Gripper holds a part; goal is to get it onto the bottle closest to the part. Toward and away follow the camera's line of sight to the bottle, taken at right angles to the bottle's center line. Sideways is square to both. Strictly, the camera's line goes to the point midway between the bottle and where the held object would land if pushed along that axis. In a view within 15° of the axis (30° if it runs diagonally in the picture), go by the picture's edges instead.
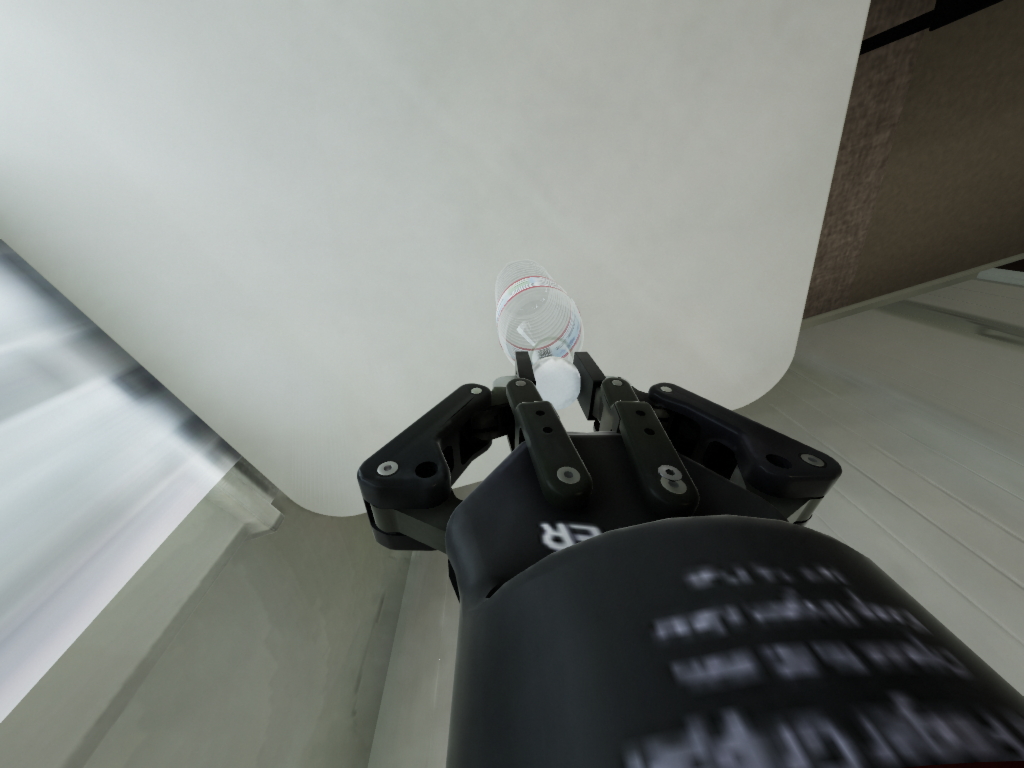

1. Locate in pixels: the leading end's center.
[551, 382]
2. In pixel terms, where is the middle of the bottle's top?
[554, 365]
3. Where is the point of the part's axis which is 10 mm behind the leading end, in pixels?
[555, 383]
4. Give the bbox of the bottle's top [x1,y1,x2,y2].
[535, 348, 572, 381]
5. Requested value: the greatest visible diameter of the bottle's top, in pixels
38
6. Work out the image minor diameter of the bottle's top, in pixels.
32
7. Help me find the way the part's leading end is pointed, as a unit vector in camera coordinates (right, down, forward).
[-0.06, -0.08, 0.99]
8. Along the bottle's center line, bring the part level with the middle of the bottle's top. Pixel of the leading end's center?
[546, 367]
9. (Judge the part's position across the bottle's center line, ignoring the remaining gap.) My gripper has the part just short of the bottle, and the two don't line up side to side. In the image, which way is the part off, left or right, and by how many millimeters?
Left, 5.0 mm
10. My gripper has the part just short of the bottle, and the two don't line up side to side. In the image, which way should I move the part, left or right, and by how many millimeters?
Right, 5.0 mm
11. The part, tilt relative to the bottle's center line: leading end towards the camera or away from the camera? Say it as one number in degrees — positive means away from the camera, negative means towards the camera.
25
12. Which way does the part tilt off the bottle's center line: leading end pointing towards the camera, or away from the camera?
Away
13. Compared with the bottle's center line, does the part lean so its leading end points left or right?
Left
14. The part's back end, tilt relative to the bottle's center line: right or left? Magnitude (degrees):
9° right
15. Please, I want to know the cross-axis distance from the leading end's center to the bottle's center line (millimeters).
5.0
